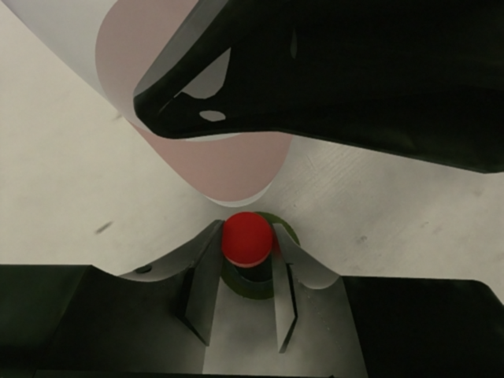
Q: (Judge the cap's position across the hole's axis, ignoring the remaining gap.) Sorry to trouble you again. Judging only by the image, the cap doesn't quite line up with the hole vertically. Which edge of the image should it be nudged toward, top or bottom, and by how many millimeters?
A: Bottom, 7.8 mm

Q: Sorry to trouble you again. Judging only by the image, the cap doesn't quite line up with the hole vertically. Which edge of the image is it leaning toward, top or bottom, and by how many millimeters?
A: Top, 7.8 mm

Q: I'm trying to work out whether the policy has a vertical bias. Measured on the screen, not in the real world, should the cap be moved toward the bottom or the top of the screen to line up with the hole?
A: Bottom

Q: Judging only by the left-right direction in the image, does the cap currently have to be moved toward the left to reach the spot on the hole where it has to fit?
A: No

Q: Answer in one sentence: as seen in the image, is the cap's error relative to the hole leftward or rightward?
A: Its error is leftward.

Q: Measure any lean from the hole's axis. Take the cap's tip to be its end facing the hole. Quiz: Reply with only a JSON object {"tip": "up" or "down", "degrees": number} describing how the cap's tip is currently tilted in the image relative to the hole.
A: {"tip": "down", "degrees": 11}

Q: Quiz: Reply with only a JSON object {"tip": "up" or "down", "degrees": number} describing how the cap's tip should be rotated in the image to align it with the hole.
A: {"tip": "up", "degrees": 11}
